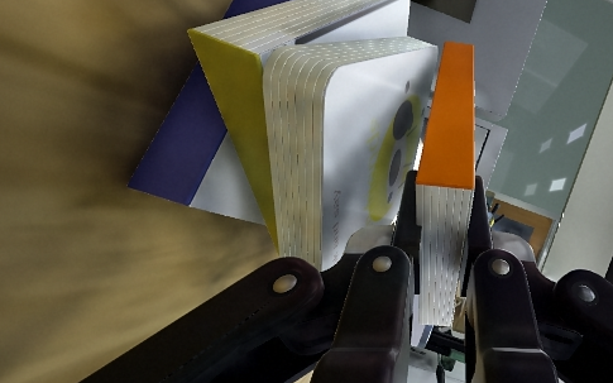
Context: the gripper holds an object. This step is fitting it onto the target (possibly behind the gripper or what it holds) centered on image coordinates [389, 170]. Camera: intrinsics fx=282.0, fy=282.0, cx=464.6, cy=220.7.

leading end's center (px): (430, 184)
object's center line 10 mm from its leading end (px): (452, 186)
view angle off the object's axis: 86°
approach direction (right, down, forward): [-0.95, -0.32, -0.06]
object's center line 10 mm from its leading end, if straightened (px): (451, 191)

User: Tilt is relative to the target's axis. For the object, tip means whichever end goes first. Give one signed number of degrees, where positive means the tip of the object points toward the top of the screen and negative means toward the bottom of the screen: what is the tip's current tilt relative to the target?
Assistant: -14

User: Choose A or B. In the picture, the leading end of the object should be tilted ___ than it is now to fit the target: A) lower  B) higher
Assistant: B

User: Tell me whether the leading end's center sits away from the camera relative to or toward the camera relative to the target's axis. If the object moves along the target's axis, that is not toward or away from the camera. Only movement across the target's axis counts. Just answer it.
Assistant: away

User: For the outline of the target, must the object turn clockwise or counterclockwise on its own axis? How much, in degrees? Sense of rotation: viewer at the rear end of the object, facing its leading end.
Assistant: 12° clockwise
